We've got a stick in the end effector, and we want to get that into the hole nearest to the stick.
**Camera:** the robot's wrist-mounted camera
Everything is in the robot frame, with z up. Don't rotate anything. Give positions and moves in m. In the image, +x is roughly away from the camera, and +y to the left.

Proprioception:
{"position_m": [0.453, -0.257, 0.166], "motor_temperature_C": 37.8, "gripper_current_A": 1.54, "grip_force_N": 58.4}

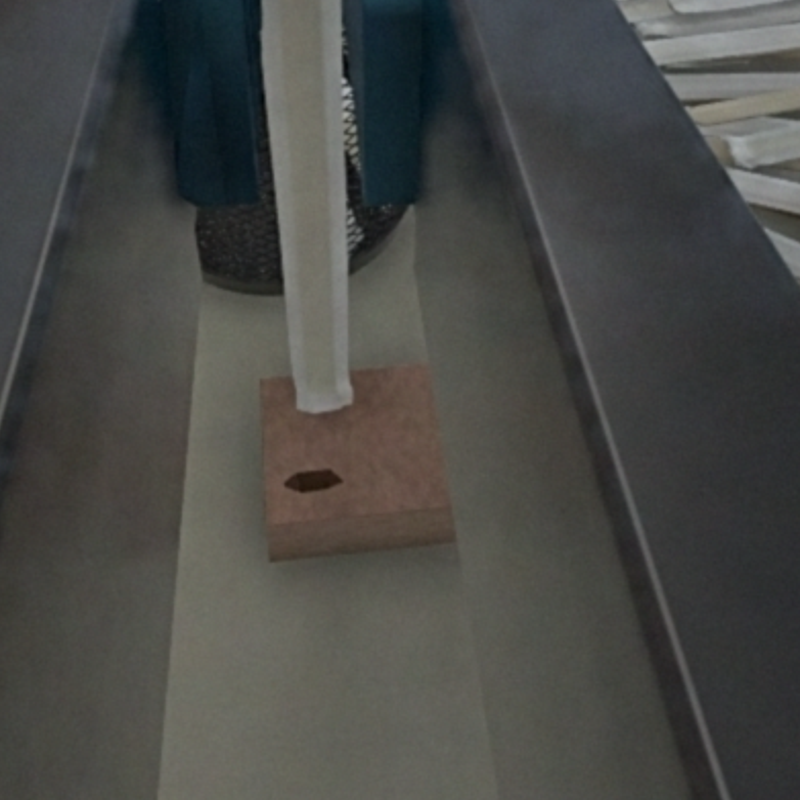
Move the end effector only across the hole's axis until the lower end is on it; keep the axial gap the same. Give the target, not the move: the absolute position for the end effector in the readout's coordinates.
[0.447, -0.255, 0.166]

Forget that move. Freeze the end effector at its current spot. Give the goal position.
[0.453, -0.257, 0.166]
